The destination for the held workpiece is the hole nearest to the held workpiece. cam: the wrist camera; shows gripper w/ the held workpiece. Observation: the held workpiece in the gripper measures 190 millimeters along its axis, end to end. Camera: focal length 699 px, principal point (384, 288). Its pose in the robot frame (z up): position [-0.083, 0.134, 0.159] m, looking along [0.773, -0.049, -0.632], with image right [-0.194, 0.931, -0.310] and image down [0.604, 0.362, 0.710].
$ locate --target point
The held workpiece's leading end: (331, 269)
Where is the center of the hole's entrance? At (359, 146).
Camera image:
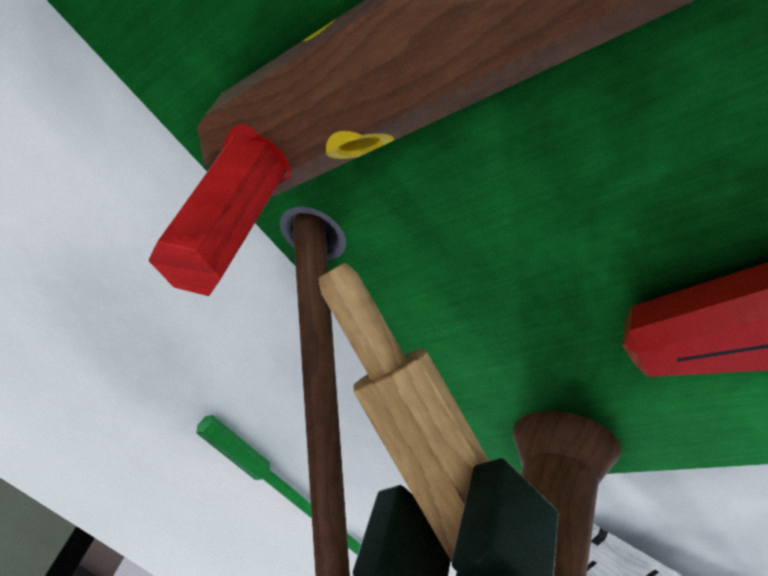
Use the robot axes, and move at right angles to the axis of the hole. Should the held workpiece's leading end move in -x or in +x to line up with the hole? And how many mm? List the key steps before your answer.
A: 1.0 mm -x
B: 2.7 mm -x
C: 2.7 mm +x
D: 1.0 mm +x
Move right ≈ 10.6 mm, along [-0.29, 0.83, -0.47]
Move away from the camera ≈ 4.9 mm, along [0.83, -0.02, -0.56]
x: 10.6 × -0.29 + 4.9 × 0.83 = 1.0 mm
So: D
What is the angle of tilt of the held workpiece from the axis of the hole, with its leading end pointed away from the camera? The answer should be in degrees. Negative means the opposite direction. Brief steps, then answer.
If it were straight, the held workpiece would be seen about 83° from end-on
It's seen about 90° from end-on
Its rear end leans 90 - 83 = 7° away from the camera, so its leading end points toward the camera
So: -7
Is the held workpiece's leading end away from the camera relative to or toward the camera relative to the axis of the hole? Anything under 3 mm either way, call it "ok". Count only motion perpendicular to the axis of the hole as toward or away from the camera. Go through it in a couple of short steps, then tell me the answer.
Leading end at (331, 269), hole at (359, 146)
Gap along the axis ≈ 24.1 mm
Pushed straight in, it lands at (306, 149)
Its miss has a component of 7.3 px toward the camera
Scale that way ≈ 1.5 px/mm
Offset = 7.3 / 1.5 = 4.9 mm
So: Toward
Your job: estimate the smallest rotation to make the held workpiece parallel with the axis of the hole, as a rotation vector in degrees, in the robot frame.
[17, -7, -6]
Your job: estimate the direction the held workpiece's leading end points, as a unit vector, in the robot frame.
[-0.47, -0.77, -0.43]
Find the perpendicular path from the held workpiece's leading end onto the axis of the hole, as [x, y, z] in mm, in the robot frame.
[0.9, 8.7, -7.7]
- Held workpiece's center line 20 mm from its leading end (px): (383, 359)
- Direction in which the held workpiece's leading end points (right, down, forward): [-0.49, -0.87, -0.06]
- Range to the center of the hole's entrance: 14.4 cm
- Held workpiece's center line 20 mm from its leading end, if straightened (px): (353, 372)
